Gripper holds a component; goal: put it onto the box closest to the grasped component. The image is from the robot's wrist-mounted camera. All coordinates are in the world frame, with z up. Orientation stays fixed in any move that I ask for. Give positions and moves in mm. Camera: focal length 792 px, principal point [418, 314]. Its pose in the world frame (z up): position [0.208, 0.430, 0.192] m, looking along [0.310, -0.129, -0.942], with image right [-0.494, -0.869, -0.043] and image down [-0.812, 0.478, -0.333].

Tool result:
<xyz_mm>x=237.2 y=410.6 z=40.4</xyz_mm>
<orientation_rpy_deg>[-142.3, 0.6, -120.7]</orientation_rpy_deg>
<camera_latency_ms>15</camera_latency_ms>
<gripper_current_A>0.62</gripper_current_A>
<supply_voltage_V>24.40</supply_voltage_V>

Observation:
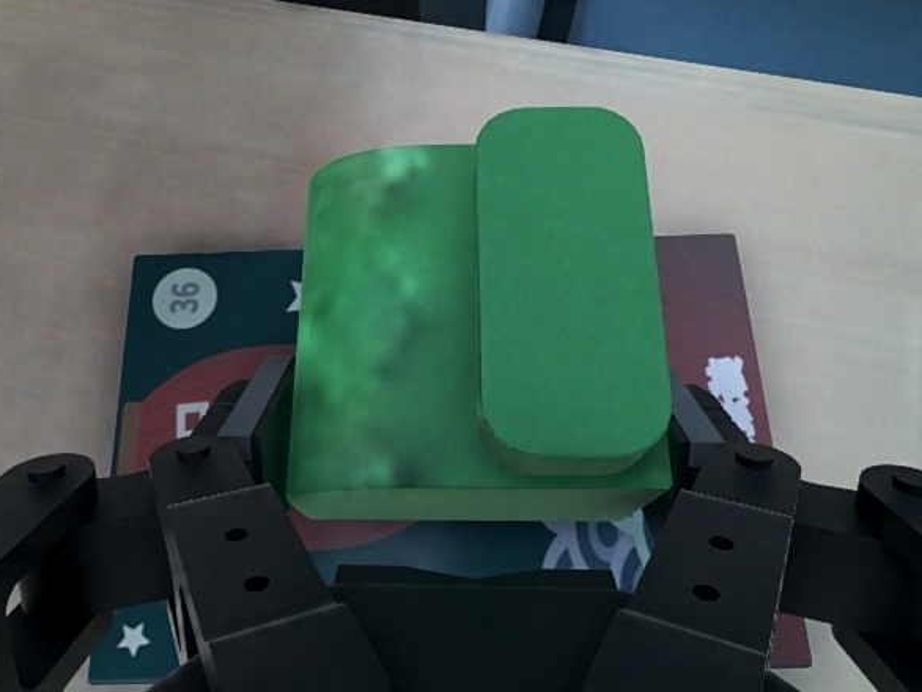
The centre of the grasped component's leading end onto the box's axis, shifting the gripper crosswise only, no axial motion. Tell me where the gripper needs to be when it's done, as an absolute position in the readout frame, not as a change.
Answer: x=229.1 y=421.9 z=40.4
